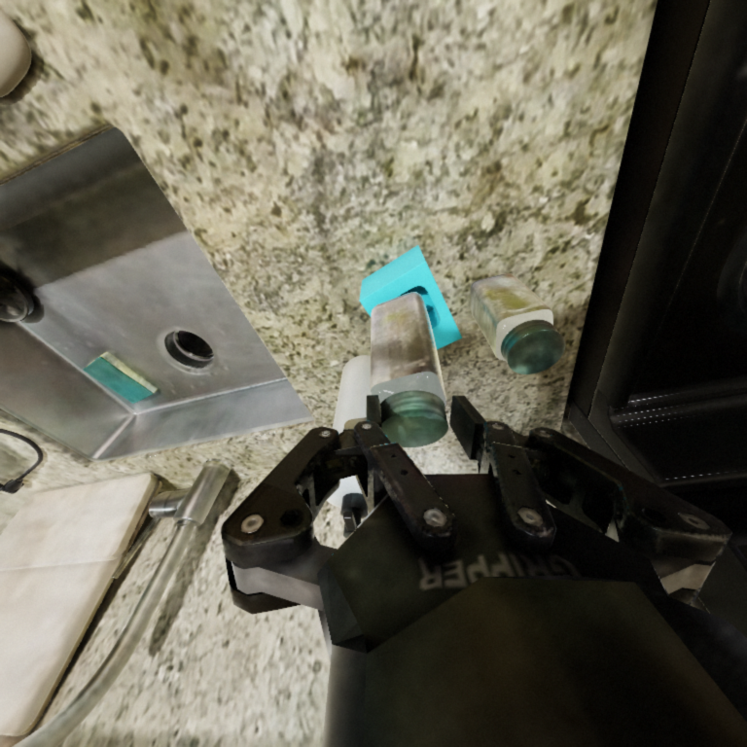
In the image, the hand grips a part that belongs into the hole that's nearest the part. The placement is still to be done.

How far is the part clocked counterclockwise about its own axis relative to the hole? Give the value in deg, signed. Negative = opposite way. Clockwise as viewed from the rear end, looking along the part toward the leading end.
-9.4
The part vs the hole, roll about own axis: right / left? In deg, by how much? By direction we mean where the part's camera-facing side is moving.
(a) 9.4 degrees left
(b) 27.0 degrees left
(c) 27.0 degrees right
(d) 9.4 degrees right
d
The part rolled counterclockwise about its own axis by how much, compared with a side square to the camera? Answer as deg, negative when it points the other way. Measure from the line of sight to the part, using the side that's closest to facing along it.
+11.5
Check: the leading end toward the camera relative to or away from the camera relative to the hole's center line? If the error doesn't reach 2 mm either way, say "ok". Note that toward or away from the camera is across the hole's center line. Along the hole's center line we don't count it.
toward
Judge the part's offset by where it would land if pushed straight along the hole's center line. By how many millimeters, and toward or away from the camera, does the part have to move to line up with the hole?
9 mm away from the camera.
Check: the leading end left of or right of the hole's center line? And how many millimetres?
left, 9 mm
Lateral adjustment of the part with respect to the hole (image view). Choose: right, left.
Right
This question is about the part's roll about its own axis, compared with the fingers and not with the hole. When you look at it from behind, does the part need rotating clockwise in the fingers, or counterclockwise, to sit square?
clockwise
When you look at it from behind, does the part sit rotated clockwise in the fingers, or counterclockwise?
counterclockwise
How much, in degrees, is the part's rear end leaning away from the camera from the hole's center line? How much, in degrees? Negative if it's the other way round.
+8.9
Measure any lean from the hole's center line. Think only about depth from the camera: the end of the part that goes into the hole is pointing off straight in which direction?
Toward the camera
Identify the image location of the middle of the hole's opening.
[410, 315]
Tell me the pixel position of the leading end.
[401, 317]
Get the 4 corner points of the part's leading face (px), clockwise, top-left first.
[368, 306], [419, 288], [431, 328], [386, 342]
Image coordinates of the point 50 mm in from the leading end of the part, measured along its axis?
[407, 356]
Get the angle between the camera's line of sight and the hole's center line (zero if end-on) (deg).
27.7 degrees
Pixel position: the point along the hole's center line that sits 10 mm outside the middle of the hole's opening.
[411, 320]
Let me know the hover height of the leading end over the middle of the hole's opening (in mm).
17 mm
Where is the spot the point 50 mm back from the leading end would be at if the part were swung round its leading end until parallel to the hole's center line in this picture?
[405, 348]
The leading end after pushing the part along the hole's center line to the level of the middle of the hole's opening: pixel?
[400, 309]
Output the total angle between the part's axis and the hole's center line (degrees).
9.0 degrees
